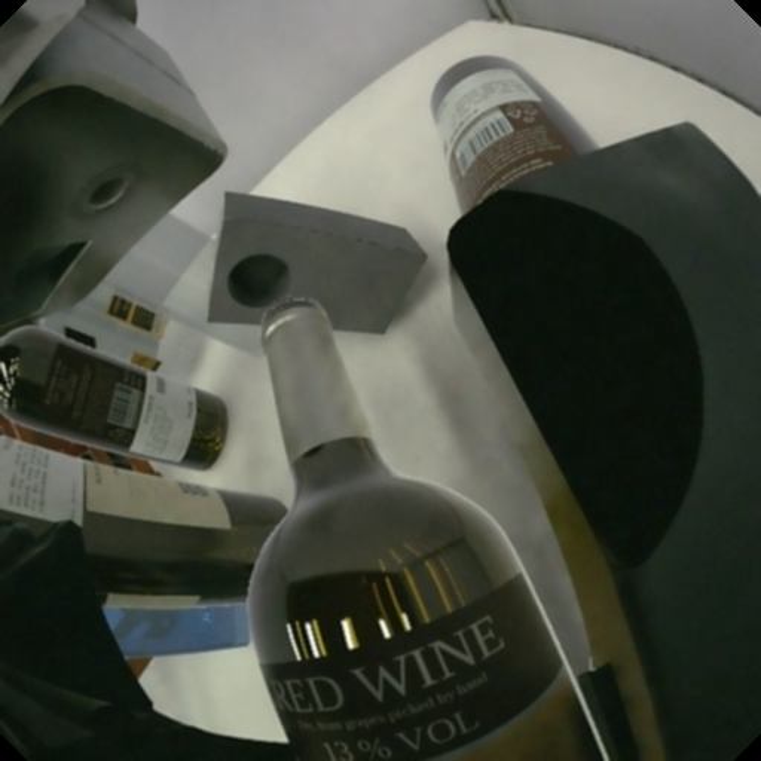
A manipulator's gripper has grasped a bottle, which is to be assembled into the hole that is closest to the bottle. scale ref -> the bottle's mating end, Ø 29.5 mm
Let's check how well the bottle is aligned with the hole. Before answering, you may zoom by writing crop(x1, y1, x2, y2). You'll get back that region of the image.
crop(80, 190, 490, 600)
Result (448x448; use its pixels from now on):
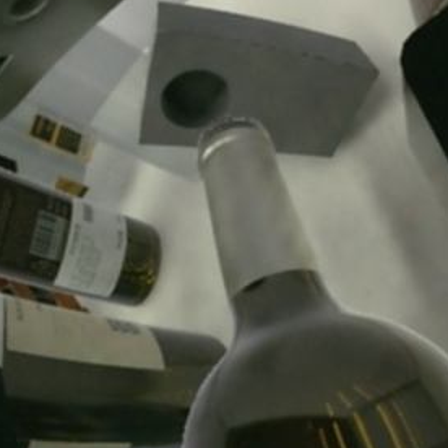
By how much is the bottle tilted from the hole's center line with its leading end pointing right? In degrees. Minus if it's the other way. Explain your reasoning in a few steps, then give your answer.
Leading end at (231, 141)
50 mm back along its center line: (262, 246)
If it were straight, that would be at (259, 245)
The difference has a component of 2.3 px right
At about 3.19 px/mm, that's 2.3 / 3.19 = 0.7 mm
Its tail end leans asin(0.7 / 50) = 1° that way, so its leading end points left
Answer: -1
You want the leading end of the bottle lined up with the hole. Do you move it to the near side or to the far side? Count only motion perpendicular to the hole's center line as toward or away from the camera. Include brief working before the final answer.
Leading end at (231, 141), hole at (195, 100)
Gap along the axis ≈ 25.3 mm
Pushed straight in, it lands at (222, 104)
Its miss has a component of 9.5 px to the far side
Scale that way ≈ 1.86 px/mm
Offset = 9.5 / 1.86 = 5.1 mm
Answer: Near side
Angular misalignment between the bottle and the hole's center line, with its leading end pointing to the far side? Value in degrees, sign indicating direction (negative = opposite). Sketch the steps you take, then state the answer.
Leading end at (231, 141)
50 mm back along its center line: (262, 246)
If it were straight, that would be at (259, 245)
The difference has a component of 1.0 px to the far side
At about 1.73 px/mm, that's 1.0 / 1.73 = 0.6 mm
Its tail end leans asin(0.6 / 50) = 1° that way, so its leading end points to the near side
Answer: -1
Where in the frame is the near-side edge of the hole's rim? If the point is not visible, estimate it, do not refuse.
(189, 70)
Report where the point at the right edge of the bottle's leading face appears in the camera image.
(264, 133)
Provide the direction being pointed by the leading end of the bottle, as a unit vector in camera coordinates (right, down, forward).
[-0.34, -0.76, 0.55]
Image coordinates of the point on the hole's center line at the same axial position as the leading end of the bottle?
(201, 137)
